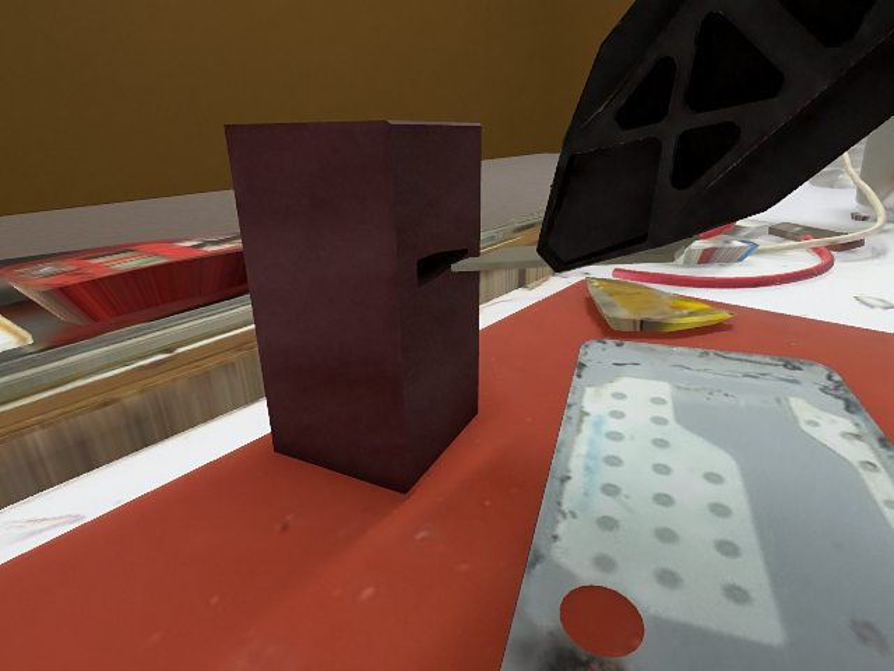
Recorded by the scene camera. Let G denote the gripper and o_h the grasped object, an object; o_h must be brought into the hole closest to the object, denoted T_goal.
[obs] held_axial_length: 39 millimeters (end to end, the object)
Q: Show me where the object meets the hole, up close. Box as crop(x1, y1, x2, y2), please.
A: crop(380, 140, 760, 520)
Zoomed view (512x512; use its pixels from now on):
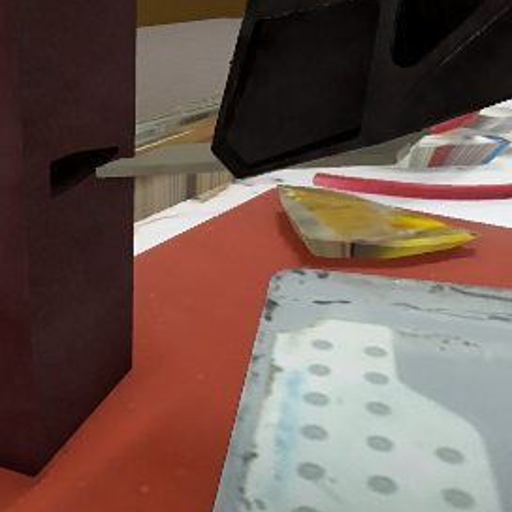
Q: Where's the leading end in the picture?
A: (132, 158)
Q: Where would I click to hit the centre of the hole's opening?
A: (87, 163)
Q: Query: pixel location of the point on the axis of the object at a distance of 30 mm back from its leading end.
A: (338, 146)
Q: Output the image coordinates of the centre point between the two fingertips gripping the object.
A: (256, 146)
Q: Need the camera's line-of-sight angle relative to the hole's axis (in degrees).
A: 64°
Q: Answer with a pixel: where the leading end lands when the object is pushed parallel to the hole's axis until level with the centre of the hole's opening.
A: (85, 154)
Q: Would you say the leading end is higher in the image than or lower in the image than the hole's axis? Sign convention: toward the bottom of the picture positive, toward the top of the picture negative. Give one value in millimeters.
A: -1.4
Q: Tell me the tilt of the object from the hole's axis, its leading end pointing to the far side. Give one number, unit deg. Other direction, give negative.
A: 10
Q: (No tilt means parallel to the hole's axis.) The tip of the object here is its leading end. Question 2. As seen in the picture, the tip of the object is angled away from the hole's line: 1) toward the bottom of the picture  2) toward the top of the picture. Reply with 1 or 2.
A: 1
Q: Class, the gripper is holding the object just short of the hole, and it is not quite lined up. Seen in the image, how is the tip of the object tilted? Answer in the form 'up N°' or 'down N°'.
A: down 7°
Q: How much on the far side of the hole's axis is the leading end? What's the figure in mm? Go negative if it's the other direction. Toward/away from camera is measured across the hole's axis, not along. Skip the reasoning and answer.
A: -1.0
